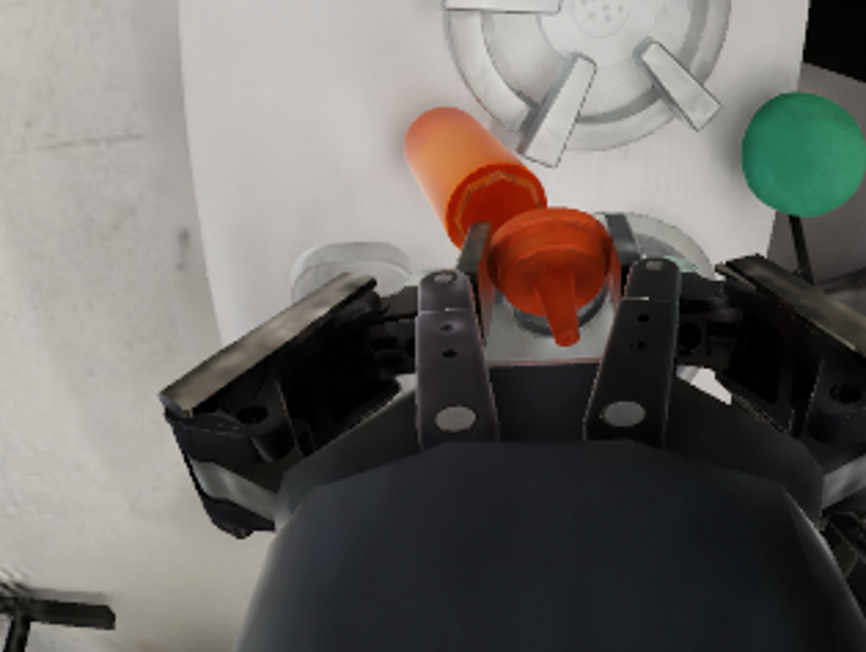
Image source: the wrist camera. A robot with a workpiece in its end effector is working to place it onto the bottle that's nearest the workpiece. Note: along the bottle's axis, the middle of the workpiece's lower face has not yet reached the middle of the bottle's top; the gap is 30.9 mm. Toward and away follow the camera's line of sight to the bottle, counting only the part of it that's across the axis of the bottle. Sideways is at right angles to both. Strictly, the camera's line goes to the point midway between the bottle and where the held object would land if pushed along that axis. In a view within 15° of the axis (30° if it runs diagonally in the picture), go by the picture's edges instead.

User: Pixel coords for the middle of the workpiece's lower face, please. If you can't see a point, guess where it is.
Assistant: (549, 252)
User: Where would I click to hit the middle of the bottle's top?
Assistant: (501, 217)
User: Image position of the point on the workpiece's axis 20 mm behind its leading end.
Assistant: (556, 308)
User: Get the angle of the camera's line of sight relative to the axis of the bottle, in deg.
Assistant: 29°
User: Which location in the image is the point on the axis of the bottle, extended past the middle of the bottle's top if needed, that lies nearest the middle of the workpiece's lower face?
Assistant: (528, 264)
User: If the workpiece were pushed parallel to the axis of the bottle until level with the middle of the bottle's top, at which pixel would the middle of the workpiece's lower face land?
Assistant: (519, 207)
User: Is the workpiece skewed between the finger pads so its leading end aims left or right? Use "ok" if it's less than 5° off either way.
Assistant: ok
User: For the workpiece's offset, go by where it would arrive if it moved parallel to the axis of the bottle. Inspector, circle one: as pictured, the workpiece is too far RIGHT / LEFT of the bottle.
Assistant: Right
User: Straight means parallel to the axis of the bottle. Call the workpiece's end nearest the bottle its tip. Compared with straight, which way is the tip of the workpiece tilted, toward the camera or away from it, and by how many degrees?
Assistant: Toward the camera, 10°
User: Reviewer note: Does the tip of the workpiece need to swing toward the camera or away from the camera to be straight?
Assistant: The tip needs to swing 10° away from the camera.
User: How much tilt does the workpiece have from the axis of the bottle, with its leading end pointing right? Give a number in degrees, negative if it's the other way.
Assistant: 18
